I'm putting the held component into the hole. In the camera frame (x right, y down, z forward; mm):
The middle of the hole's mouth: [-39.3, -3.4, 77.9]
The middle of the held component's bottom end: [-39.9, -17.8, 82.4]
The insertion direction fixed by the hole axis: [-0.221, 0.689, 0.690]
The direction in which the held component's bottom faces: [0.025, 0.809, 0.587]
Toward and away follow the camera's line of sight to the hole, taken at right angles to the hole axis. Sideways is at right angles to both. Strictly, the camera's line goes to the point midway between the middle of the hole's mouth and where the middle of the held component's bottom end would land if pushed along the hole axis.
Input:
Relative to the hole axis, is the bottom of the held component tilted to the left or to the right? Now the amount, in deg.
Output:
right, 9 degrees
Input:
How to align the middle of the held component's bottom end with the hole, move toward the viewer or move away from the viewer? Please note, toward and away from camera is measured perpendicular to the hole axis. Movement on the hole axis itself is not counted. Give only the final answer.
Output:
toward
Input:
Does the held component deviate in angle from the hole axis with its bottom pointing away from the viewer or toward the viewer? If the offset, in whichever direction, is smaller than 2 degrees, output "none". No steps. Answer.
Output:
toward
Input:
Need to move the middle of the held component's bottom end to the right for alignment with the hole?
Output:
no
